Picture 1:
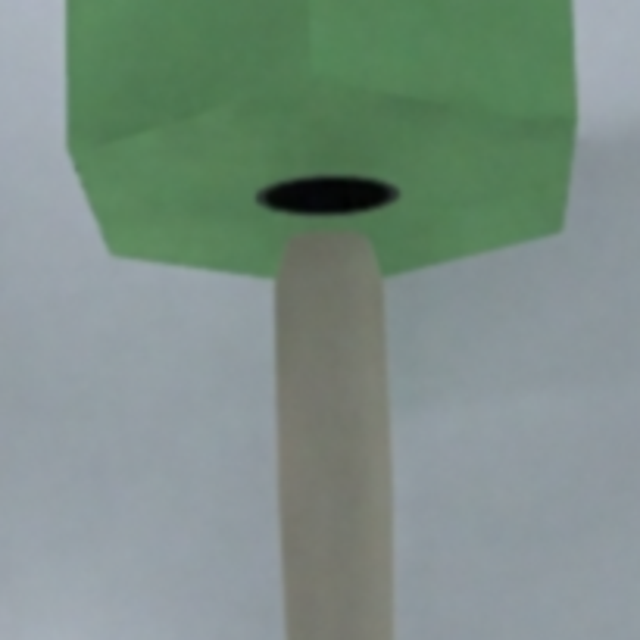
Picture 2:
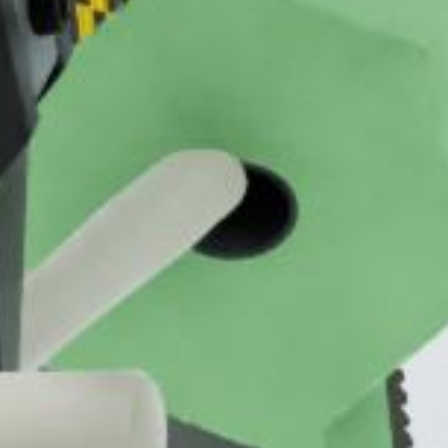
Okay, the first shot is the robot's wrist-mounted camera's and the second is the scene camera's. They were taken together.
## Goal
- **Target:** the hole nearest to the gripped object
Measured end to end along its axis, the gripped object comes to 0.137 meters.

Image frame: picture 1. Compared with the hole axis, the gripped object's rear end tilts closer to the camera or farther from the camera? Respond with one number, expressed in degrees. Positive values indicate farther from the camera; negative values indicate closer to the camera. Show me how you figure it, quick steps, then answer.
If it were straight, the gripped object would be seen about 69° from end-on
It's seen about 68° from end-on
Its rear end leans 69 - 68 = 1° closer to the camera, so its leading end points farther from the camera
Answer: -1
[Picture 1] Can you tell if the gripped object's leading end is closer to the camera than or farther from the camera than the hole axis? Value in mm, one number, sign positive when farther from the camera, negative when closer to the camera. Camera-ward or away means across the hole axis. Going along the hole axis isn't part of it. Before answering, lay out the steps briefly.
Picture 1: leading end at [327, 231], hole at [327, 196]
Picture 2: leading end at [209, 173], hole at [232, 210]
Let g be the gap along the axis, d the offset away from picture 1's camera, and s the offset to the right in picture 1
s ≈ -0.1 mm
In picture 1 it looks 3.6 mm out along the axis: 0.93 g + 0.37 d = 3.6
In picture 2 it looks -4.8 mm across the axis (down is positive): 0.82 d + 0.57 s = -4.8
Solving: g = 6.2 mm, d = -5.8 mm
Answer: -5.8
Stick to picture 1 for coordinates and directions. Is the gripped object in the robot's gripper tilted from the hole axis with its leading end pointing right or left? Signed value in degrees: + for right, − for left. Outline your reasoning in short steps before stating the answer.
Leading end at [327, 231]
30 mm back along its center line: [336, 510]
If it were straight, that would be at [334, 511]
The difference has a component of 1.5 px right
At about 9.8 px/mm, that's 1.5 / 9.8 = 0.2 mm
Its rear end leans asin(0.2 / 30) = 0° that way
Answer: 0
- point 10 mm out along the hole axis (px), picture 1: [330, 285]
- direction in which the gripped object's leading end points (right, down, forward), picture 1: [-0.02, -0.99, 0.16]
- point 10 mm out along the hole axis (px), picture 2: [210, 230]
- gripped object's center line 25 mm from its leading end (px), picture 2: [154, 220]
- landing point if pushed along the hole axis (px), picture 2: [222, 162]
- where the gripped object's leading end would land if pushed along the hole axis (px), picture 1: [325, 175]
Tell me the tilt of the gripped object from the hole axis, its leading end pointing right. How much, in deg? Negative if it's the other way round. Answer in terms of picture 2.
0
